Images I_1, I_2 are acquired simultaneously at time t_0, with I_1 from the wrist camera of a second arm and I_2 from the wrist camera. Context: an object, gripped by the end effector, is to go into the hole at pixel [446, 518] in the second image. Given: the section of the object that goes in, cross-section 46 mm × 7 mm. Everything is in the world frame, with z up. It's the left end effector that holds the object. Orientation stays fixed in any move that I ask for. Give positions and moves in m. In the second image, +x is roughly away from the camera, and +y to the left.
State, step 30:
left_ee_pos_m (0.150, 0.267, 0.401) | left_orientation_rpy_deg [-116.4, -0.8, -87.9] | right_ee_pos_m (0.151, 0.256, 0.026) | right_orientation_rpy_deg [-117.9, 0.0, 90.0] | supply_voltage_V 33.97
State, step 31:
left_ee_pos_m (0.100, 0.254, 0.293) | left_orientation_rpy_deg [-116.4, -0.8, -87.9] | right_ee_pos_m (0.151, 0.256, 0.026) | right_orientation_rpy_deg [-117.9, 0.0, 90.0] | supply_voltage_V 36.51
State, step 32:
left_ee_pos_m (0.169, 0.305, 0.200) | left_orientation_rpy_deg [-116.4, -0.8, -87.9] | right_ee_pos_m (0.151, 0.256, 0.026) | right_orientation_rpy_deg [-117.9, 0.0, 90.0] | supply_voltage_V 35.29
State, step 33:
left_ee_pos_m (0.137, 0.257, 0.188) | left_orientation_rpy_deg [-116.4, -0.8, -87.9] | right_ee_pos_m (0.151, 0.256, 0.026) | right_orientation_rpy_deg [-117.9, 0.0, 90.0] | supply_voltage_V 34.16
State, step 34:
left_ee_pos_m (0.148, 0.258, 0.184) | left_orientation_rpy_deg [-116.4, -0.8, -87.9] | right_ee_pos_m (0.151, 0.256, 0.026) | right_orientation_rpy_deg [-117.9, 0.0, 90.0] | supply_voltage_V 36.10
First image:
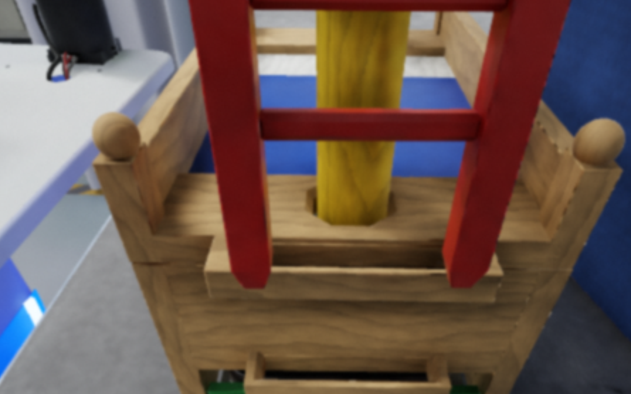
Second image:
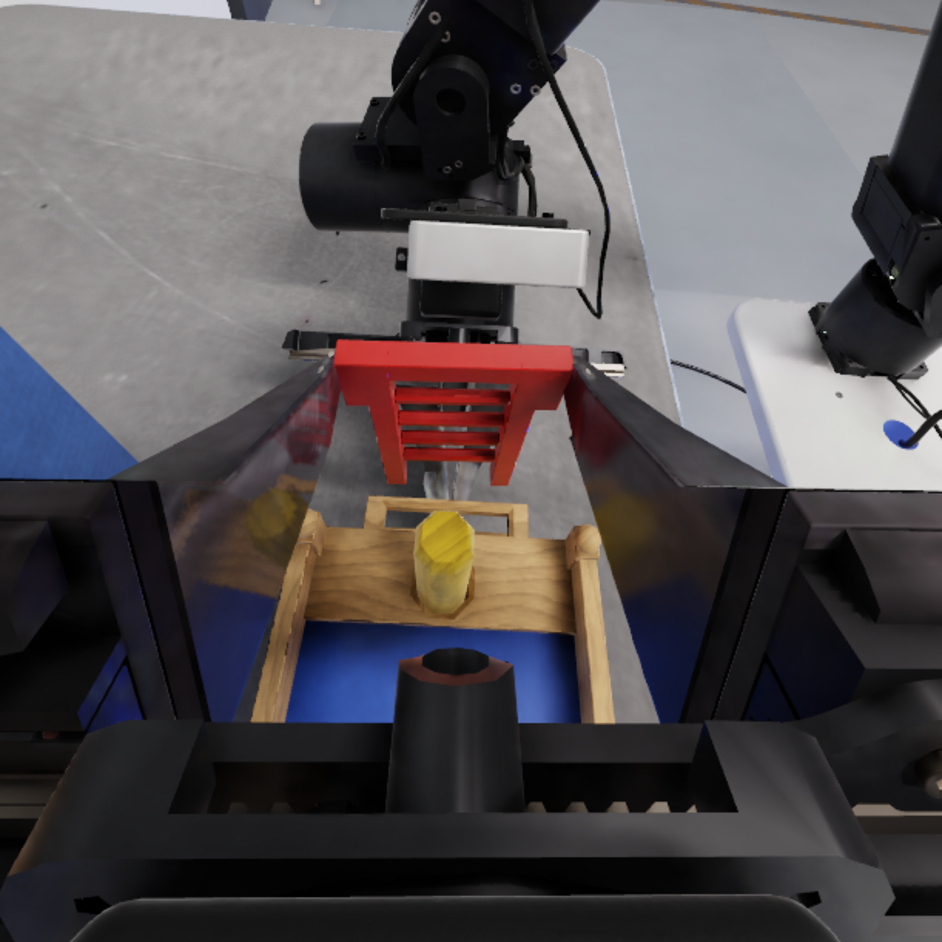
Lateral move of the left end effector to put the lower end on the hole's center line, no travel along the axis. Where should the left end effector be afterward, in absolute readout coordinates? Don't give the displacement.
(0.134, 0.258, 0.184)
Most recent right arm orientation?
[-117.9, 0.0, 90.0]
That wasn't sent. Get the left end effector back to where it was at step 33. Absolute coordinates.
(0.137, 0.257, 0.188)
